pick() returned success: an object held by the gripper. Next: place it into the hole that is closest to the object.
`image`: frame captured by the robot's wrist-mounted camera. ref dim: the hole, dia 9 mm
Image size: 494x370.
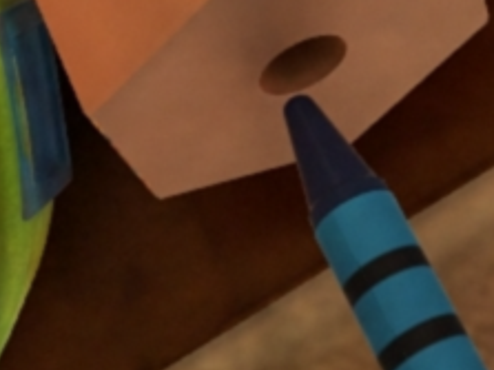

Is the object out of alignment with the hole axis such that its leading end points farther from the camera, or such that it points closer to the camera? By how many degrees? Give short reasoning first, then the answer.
If it were straight, the object would be seen about 64° from end-on
It's seen about 65° from end-on
Its rear end leans 65 - 64 = 1° farther from the camera, so its leading end points closer to the camera
Answer: closer, 1 degree

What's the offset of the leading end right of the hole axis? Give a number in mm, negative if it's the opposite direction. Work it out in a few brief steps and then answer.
Leading end at x=294, y=99, hole at x=303, y=65
Gap along the axis ≈ 2.5 mm
Pushed straight in, it lands at x=282, y=77
Its miss has a component of 23.8 px left
Scale that way ≈ 10.88 px/mm
Offset = 23.8 / 10.88 = 2.2 mm
Answer: -2.2

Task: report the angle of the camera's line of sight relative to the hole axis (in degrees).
63 degrees

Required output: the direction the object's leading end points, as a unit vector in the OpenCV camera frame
[-0.43, -0.73, 0.53]
